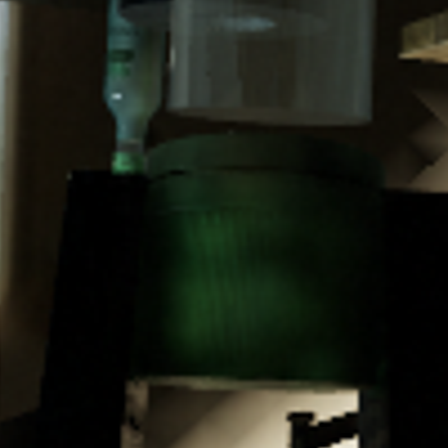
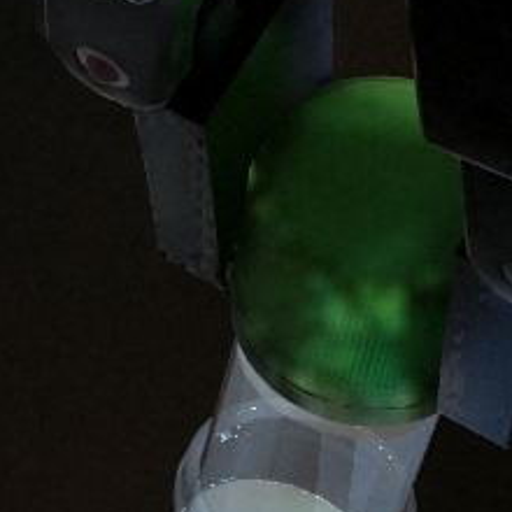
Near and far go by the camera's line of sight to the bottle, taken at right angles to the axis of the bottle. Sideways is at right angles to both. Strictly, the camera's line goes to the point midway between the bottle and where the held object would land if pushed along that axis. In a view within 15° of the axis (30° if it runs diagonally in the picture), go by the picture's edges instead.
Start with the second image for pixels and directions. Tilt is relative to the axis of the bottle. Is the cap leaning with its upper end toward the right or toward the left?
Its upper end is leaning toward the left.
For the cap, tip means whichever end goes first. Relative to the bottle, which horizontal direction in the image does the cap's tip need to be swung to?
Left
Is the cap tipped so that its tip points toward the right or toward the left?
Its tip points toward the right.
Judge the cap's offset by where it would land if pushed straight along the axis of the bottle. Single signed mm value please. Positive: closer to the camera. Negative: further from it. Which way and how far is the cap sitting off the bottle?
-1.2
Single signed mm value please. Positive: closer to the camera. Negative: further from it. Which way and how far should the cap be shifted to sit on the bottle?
1.2
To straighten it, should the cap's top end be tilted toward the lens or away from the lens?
Away from the lens, 14 degrees.
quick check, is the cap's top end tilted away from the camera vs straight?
no
